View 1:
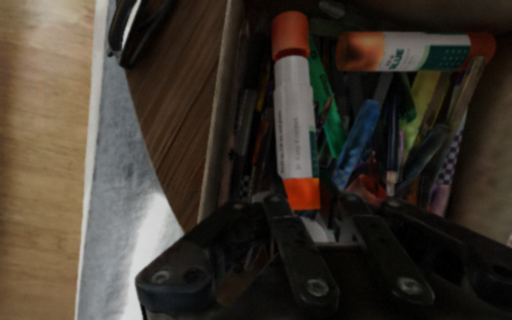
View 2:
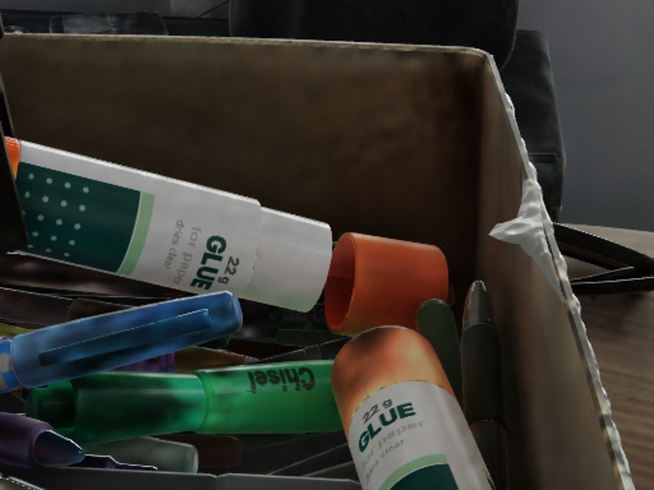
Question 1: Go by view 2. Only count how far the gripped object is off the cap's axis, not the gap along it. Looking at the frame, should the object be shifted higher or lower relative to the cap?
Lower
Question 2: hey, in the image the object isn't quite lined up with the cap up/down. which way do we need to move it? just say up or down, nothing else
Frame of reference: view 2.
down
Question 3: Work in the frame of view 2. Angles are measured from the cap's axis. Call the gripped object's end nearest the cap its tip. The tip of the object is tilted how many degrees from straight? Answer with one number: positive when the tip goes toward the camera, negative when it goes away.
-2°
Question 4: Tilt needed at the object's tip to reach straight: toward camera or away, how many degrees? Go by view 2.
Toward, 2°
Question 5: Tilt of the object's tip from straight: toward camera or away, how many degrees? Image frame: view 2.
Away, 2°
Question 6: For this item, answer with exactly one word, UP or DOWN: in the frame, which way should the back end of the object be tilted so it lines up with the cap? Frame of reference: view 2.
DOWN
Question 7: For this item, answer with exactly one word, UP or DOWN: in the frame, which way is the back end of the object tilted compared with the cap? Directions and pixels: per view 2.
UP
